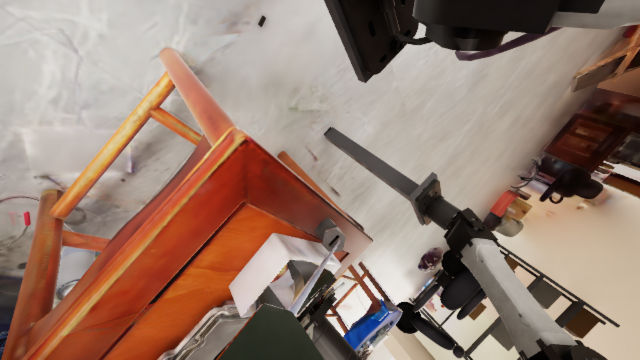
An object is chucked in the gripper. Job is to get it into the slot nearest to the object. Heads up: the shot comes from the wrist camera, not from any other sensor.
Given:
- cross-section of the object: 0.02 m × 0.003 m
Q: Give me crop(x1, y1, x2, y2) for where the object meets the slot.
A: crop(290, 190, 390, 290)
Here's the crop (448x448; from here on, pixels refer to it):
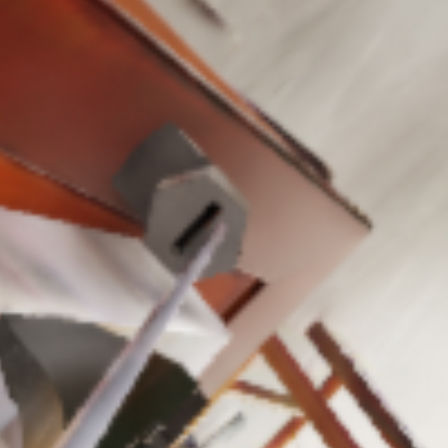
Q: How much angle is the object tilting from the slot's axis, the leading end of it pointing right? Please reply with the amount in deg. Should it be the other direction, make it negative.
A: 2.7
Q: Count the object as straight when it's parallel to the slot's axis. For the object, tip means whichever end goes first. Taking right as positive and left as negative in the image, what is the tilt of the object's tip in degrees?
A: 2.7°
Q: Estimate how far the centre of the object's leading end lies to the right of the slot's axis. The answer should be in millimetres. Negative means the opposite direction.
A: 3
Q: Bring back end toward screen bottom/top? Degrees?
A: Toward screen bottom, 2.0°
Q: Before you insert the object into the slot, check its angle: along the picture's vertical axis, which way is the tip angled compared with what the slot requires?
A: Down
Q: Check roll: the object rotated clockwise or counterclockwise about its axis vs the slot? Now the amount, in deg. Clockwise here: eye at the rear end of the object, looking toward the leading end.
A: counterclockwise, 5.2°
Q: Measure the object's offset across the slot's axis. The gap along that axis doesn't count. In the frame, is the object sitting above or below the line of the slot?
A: Below
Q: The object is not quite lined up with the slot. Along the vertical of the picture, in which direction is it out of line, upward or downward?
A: Downward
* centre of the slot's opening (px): x=195, y=229
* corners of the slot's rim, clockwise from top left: x=213, y=200, x=223, y=210, x=176, y=259, x=166, y=249
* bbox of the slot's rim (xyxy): [166, 200, 223, 259]
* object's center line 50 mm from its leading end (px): x=186, y=275
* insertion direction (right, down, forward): [0.11, 0.11, 0.99]
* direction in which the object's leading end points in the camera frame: [0.15, 0.14, 0.98]
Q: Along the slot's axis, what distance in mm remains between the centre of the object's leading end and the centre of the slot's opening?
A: Can't tell exactly from nearly end-on: probably 0 to 16 mm. A look from the side would help.
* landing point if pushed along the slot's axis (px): x=203, y=249
